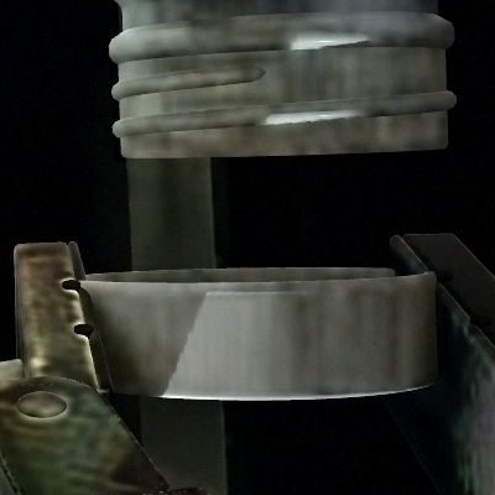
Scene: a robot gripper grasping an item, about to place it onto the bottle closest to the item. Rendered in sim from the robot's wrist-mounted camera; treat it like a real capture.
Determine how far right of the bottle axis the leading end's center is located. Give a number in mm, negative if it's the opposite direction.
-4.2
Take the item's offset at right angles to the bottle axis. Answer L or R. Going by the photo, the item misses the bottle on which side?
L
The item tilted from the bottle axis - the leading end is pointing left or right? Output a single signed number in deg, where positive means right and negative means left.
0
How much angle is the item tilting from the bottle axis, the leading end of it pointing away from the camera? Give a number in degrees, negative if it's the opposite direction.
3
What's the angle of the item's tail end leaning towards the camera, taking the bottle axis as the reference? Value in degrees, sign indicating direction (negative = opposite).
3
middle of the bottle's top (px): (280,152)
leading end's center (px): (244,274)
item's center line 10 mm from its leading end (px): (248,365)
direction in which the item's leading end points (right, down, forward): [-0.03, -1.00, 0.05]
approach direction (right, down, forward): [-0.03, -1.00, -0.01]
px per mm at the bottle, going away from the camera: 0.2
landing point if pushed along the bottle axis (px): (241,153)
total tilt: 3°
